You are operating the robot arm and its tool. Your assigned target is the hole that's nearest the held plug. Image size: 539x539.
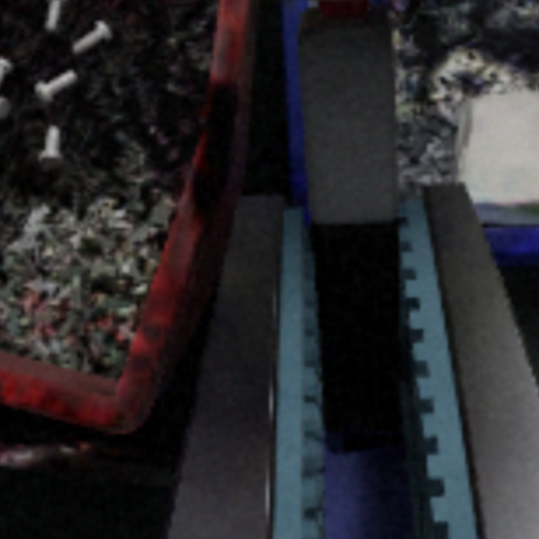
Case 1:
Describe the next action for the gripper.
Swing the held plug's tail end 12° to the left and 13° nearer to the camera, pivoting on its leading end. Twist it 2° anticlockwise, as seen from its tail end. Move the held plug 0.7 mm to the right and 2.1 mm further from the camera. Then push it straight in.

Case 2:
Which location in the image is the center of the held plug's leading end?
(362, 411)

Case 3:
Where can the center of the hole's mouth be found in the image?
(368, 411)

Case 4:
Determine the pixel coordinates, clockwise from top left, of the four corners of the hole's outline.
(322, 383), (408, 368), (418, 441), (326, 456)

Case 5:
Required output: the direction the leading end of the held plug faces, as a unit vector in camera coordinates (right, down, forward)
[0.08, 0.91, 0.40]

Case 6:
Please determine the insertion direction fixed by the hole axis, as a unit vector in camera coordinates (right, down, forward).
[0.24, 0.76, 0.60]

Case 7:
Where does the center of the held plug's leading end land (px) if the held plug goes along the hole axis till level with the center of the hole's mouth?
(367, 426)
